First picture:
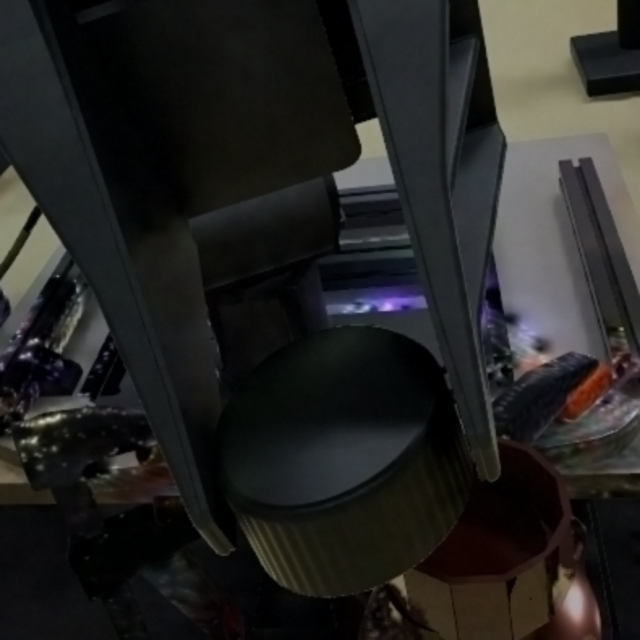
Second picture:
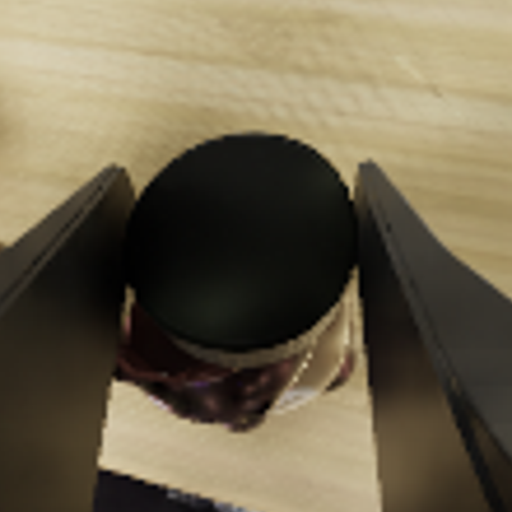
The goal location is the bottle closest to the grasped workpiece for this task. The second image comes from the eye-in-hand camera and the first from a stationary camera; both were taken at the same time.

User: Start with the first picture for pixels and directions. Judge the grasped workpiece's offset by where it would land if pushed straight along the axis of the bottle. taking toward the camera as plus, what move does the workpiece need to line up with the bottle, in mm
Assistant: -6 mm
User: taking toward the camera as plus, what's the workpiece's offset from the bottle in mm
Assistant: +6 mm
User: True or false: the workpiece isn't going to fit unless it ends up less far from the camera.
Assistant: False
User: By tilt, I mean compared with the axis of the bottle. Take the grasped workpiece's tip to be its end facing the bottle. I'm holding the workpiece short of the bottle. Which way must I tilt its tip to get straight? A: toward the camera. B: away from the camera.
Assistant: A
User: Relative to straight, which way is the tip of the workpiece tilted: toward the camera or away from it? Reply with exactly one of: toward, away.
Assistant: away
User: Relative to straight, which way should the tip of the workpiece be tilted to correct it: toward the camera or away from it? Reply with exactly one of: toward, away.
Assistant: toward
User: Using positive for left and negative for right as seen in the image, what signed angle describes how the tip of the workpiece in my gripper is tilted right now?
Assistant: -7.1°
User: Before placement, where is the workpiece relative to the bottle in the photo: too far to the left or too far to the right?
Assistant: It's too far to the left.
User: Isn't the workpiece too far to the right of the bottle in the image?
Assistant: No
